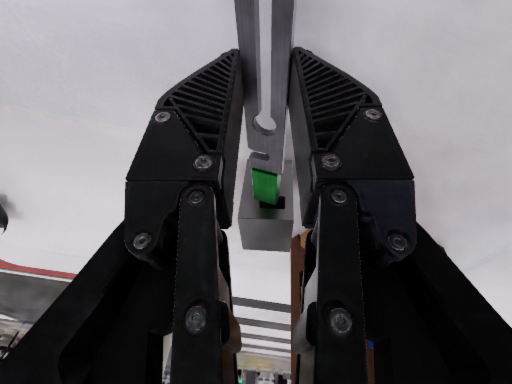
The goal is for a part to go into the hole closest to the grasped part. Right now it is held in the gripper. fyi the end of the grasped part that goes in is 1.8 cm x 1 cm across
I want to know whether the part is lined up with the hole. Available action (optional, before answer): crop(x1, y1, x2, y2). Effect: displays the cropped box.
crop(210, 130, 320, 240)
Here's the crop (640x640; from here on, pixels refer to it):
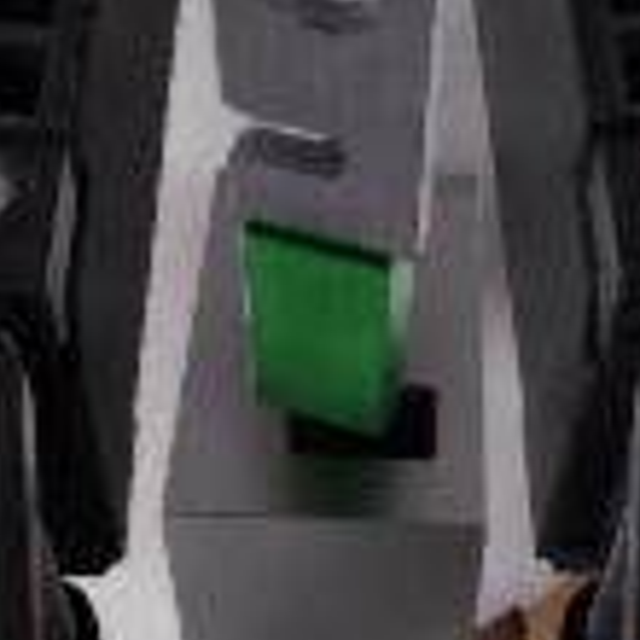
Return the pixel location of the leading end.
(329, 392)
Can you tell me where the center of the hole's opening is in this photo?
(359, 420)
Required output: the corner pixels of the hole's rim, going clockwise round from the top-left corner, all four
(286, 381), (438, 386), (437, 461), (278, 454)
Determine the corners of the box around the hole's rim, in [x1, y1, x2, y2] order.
[278, 381, 438, 461]
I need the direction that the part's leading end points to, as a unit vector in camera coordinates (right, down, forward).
[0.04, 0.57, 0.82]
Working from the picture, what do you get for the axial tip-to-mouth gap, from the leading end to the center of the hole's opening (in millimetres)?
3.8
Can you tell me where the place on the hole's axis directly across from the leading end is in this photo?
(359, 401)
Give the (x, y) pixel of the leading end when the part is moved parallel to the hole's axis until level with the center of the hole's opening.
(329, 410)
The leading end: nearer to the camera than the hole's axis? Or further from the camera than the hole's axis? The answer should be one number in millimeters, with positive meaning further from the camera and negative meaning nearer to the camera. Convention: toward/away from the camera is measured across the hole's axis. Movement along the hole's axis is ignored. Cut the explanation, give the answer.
1.7
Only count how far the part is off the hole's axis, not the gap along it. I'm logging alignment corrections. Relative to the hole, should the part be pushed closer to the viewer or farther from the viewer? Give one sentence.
It should be pushed closer to the viewer.
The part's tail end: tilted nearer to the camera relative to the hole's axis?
yes
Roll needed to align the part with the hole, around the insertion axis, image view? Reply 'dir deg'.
ccw 16
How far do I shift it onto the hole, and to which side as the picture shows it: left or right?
4.0 mm to the right
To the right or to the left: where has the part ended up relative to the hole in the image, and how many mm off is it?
To the left, 4.0 mm
